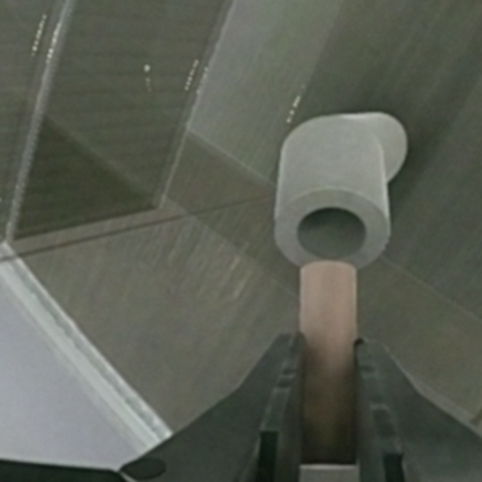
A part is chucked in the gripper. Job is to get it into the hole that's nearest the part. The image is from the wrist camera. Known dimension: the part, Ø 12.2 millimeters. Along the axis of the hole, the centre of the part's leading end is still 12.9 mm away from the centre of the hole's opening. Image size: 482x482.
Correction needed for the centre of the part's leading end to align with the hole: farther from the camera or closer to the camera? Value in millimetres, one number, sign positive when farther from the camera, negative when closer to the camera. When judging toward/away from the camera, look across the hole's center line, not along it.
0.5
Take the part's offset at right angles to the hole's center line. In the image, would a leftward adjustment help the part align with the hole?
No
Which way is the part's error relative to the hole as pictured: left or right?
Left
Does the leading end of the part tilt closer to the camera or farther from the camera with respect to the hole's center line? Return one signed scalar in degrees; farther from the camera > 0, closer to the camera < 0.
-25
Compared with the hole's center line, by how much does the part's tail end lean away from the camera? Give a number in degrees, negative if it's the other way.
25
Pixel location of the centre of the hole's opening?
(331, 233)
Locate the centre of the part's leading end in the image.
(328, 270)
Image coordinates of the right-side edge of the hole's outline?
(367, 234)
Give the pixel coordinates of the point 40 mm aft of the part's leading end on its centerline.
(327, 448)
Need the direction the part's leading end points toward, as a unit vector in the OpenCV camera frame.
[0.00, -0.91, 0.42]
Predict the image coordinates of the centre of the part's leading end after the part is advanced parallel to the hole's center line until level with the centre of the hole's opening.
(328, 232)
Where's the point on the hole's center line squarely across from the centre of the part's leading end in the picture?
(331, 272)
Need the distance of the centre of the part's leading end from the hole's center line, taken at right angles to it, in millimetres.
0.8 mm
